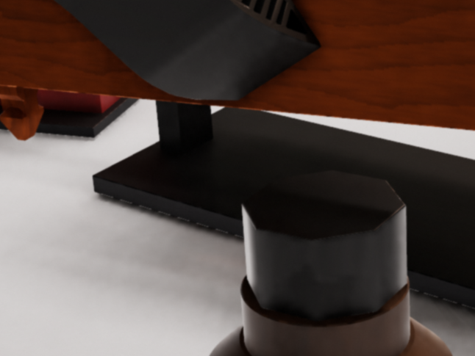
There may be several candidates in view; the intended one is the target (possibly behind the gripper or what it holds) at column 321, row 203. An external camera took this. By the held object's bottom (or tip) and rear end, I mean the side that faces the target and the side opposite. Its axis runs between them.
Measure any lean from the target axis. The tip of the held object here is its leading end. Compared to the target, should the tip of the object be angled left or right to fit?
Left.
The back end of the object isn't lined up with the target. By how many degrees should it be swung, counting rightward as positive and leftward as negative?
+2°
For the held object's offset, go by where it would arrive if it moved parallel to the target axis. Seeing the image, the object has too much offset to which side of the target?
The left
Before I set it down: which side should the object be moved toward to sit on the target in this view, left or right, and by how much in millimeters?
Right, 4 millimeters
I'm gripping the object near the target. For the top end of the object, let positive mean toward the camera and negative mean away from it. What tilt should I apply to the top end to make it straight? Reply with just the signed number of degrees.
2
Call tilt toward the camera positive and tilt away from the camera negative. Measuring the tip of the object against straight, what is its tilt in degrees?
+2°
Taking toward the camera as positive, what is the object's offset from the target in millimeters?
-2 mm
